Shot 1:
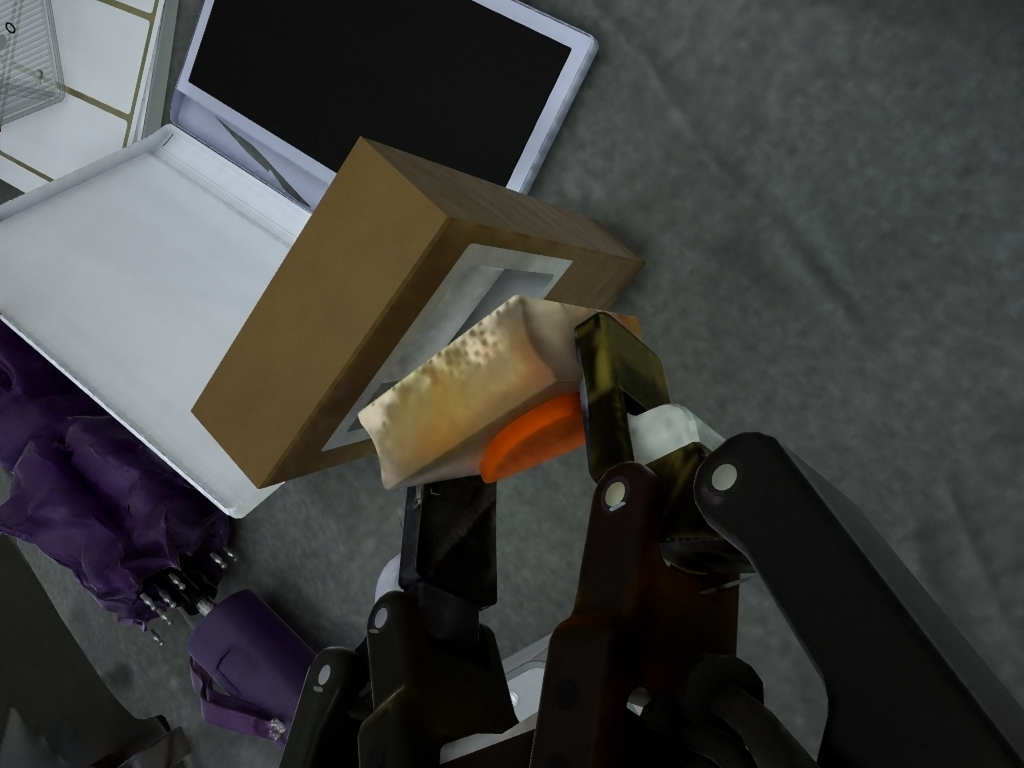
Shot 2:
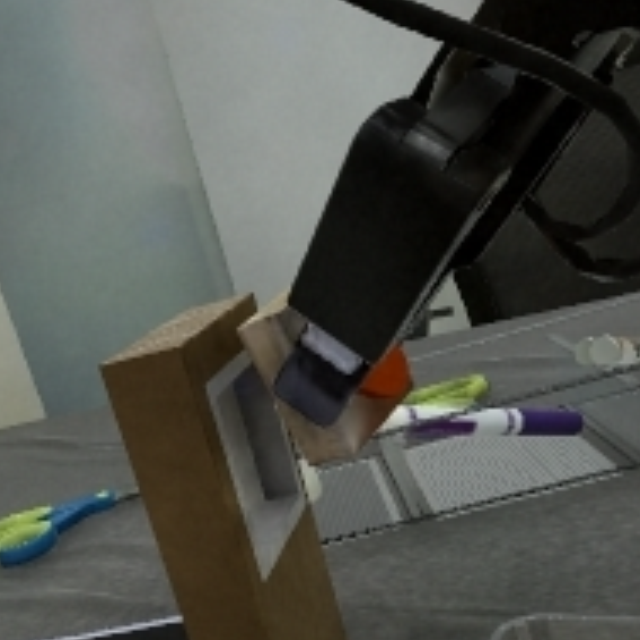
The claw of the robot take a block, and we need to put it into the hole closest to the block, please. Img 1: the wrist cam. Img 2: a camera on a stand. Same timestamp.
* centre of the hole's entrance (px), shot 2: (262, 451)
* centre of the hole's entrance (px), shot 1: (459, 347)
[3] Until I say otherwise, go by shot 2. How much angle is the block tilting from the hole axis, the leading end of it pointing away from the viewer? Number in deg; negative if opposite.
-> 21
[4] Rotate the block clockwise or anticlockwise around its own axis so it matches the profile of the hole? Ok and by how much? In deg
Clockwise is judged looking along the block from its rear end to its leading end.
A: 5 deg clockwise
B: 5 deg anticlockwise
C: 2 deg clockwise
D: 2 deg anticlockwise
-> A
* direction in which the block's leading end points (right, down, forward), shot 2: [-0.66, 0.19, 0.72]
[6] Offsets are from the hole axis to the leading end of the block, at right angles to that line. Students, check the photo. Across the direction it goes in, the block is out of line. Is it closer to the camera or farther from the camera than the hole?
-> Farther
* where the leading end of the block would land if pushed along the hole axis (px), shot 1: (448, 308)
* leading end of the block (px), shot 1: (502, 361)
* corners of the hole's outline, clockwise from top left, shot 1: (468, 264), (555, 274), (452, 405), (345, 432)
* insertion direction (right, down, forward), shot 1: [-0.70, -0.68, 0.24]
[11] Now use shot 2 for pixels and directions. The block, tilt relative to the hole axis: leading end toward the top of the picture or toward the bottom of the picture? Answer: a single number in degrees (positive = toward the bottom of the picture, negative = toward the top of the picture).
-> 5
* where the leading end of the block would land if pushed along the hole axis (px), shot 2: (255, 379)
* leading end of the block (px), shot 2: (307, 367)
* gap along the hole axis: 18.4 mm
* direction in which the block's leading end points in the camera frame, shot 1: [-0.39, -0.88, 0.28]
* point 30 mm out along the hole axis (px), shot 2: (350, 435)
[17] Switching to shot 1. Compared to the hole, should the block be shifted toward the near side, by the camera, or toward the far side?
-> Toward the far side, 24.7 mm.
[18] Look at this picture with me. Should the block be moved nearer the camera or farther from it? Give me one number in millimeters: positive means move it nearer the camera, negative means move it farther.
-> -24.7 mm
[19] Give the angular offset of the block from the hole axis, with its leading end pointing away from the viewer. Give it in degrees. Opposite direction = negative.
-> 4
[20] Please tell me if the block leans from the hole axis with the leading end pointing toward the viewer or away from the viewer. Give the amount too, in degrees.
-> 4 deg away
